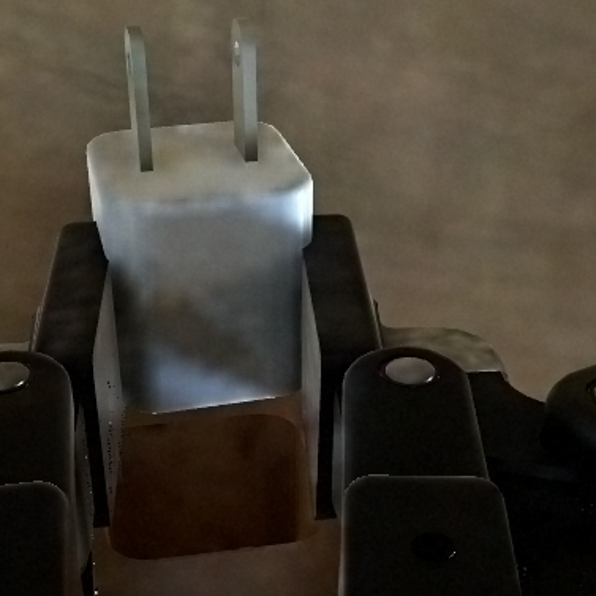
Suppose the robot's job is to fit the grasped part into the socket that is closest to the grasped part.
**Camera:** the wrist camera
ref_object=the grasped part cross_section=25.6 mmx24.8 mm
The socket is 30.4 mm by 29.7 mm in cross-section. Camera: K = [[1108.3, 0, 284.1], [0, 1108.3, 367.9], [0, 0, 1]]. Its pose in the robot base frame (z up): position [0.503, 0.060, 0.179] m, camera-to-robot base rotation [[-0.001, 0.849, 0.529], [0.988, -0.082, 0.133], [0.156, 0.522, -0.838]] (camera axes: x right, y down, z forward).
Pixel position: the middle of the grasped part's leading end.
(204, 358)
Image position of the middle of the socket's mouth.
(208, 480)
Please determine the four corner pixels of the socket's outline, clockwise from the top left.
(97, 430), (291, 410), (335, 537), (107, 565)
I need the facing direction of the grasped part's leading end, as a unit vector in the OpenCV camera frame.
[0.01, 0.86, 0.52]
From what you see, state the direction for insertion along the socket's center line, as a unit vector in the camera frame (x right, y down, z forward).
[0.00, 0.85, 0.53]
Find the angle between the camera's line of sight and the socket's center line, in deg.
52 degrees
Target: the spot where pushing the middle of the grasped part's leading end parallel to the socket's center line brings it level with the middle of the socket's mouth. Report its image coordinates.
(209, 469)
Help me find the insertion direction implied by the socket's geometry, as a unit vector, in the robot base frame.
[1.00, 0.00, 0.00]
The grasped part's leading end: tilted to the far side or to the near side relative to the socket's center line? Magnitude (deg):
Near side, 1 degree
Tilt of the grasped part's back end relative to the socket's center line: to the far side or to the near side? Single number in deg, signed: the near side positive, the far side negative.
-1
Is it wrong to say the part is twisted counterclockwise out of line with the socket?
No
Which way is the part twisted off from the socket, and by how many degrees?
Counterclockwise, 4°
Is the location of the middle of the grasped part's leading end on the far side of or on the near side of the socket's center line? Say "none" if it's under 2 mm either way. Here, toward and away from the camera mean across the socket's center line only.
Far side
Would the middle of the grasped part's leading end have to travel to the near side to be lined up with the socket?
Yes
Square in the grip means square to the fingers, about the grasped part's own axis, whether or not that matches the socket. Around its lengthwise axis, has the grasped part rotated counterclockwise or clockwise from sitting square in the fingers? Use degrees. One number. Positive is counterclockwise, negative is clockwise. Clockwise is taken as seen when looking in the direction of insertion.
+11
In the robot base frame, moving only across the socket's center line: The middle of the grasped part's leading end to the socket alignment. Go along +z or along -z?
+z
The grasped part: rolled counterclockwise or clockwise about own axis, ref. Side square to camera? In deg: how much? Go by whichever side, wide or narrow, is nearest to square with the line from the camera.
Counterclockwise, 9 degrees
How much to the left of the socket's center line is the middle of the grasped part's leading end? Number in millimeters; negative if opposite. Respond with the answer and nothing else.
-0.2
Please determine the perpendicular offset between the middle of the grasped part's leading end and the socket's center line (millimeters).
2.6 mm
